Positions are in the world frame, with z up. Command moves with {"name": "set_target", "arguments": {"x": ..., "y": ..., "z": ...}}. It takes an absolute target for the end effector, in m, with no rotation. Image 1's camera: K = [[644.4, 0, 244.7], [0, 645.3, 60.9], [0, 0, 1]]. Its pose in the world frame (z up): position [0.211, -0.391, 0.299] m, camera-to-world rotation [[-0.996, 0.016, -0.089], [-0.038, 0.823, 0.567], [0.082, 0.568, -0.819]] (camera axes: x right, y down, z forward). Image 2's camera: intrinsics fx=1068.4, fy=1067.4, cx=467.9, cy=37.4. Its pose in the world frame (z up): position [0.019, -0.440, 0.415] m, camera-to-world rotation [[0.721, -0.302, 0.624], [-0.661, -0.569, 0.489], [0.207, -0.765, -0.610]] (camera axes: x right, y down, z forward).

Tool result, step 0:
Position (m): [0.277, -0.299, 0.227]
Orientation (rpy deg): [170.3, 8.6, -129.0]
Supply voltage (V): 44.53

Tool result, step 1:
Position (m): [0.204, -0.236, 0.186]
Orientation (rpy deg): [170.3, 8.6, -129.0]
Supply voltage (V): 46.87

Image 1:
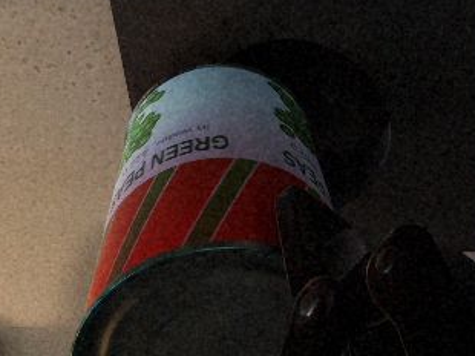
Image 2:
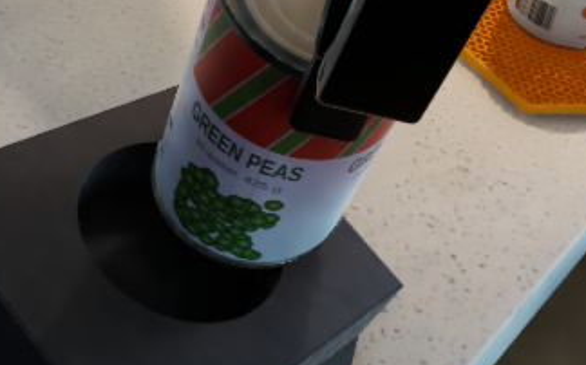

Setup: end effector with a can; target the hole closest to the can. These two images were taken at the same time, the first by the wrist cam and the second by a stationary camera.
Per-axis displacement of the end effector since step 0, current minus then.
[-0.073, 0.063, -0.041]
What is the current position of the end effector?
[0.204, -0.236, 0.186]
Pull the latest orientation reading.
[170.3, 8.6, -129.0]
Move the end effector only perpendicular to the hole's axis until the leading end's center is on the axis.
{"name": "set_target", "arguments": {"x": 0.178, "y": -0.242, "z": 0.193}}
